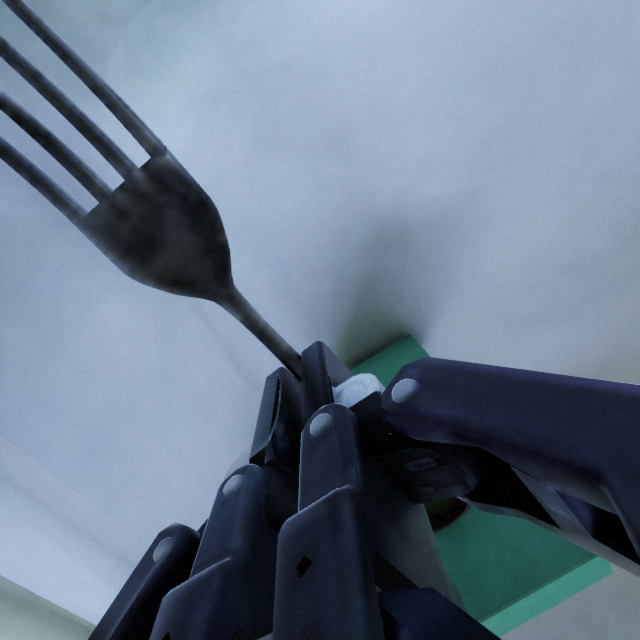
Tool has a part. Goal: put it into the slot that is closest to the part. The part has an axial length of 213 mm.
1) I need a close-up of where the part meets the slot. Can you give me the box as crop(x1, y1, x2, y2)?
crop(400, 460, 530, 590)
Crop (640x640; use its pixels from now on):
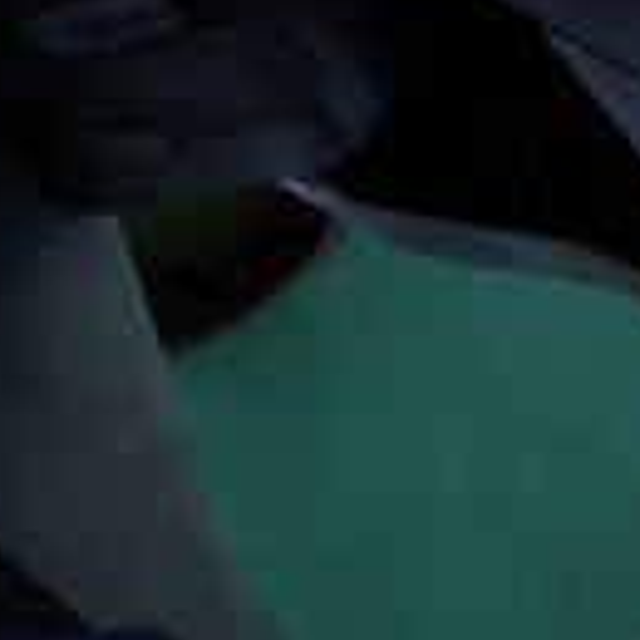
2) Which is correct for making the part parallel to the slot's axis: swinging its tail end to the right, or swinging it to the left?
Right
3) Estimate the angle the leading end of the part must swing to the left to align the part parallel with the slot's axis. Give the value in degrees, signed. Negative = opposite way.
8
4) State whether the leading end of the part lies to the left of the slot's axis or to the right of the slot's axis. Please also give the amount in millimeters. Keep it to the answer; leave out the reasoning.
Right, 3 mm
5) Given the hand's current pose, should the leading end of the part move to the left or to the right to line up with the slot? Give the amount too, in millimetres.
Left, 3 mm
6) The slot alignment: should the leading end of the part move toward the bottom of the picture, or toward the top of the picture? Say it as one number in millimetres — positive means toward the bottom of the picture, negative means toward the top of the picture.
2
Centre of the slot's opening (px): (206, 282)
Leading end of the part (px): (228, 248)
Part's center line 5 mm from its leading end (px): (202, 223)
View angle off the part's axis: 33 degrees
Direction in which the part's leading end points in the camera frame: [0.60, 0.66, 0.45]
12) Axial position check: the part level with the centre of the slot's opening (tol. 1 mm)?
Yes
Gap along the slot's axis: 1 mm
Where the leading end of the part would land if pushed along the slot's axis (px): (231, 253)
